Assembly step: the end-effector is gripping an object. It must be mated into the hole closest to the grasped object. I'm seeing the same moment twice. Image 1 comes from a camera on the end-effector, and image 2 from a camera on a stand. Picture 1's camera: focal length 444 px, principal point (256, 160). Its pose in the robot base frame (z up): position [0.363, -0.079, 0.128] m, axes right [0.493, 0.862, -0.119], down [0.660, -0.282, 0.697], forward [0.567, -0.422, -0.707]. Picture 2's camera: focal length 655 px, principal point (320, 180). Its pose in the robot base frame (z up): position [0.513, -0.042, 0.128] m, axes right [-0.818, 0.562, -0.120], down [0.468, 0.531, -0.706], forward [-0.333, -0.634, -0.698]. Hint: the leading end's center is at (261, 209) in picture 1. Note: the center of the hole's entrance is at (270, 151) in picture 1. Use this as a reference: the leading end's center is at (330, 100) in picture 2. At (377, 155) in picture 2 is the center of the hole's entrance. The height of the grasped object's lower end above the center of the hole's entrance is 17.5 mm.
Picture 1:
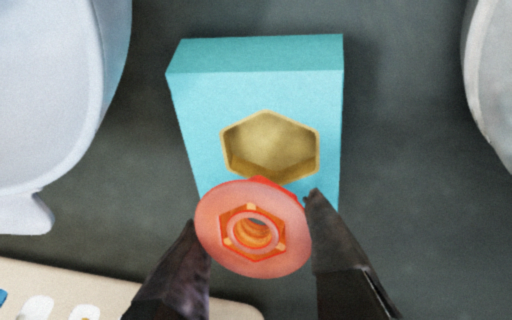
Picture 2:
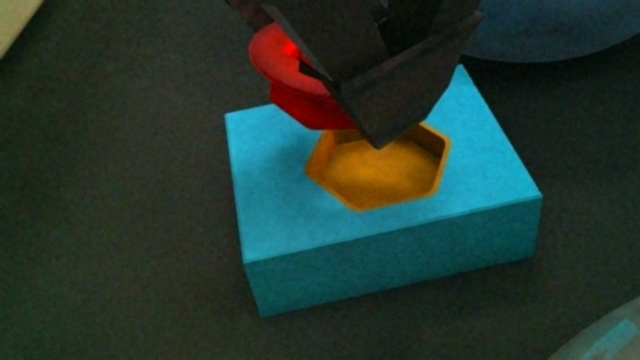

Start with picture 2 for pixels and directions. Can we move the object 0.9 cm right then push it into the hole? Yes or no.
No. Tilt the object's back end 13° left and 7° toward the camera, pivoting on its leading end. Then make that move, and guide it straight in.
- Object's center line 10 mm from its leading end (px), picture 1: (253, 229)
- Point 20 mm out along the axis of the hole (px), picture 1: (263, 197)
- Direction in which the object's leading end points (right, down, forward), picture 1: [0.22, -0.50, 0.84]
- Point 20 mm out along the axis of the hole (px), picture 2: (372, 88)
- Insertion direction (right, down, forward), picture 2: [0.12, 0.71, 0.70]
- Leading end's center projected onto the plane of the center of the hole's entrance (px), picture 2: (338, 158)
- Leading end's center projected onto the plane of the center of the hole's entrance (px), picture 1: (266, 171)

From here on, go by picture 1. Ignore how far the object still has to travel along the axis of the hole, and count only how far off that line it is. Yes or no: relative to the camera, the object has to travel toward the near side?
Yes

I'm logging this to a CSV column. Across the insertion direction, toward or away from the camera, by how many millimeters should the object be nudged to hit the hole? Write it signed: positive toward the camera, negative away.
9
